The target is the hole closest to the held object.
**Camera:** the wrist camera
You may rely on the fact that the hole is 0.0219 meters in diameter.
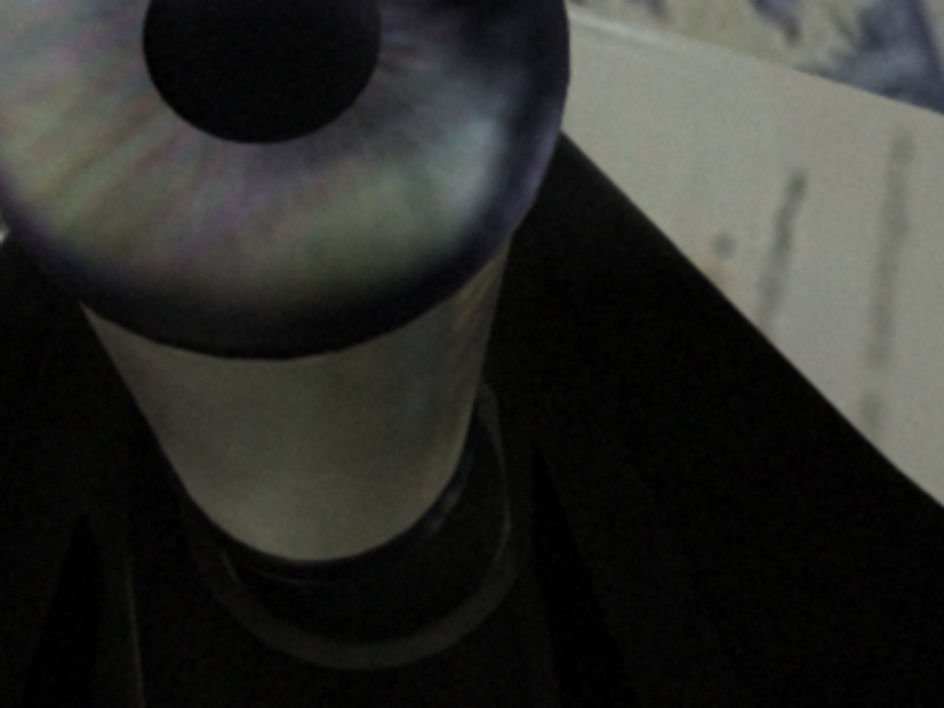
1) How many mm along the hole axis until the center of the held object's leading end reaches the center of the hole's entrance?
Unclear when looking along the axis: about 2 to 15 mm. A look from the side would settle it.
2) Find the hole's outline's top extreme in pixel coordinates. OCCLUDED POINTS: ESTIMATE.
[357, 315]
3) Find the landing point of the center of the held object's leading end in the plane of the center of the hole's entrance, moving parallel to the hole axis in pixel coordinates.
[321, 439]
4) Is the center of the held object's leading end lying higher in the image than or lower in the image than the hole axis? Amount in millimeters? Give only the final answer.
Higher, 2.3 mm
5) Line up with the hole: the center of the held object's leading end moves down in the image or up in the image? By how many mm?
Down, 2.3 mm
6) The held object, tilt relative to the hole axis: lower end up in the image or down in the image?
Down
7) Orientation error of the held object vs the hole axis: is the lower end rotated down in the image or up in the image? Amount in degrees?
Down, 2 degrees
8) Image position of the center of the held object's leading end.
[318, 420]
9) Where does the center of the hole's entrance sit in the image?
[359, 472]
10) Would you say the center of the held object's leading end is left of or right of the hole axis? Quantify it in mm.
Left, 2.6 mm
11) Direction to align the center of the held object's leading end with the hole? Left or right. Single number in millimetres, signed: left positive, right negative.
-2.6
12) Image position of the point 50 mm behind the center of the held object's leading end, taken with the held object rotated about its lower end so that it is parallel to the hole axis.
[276, 189]
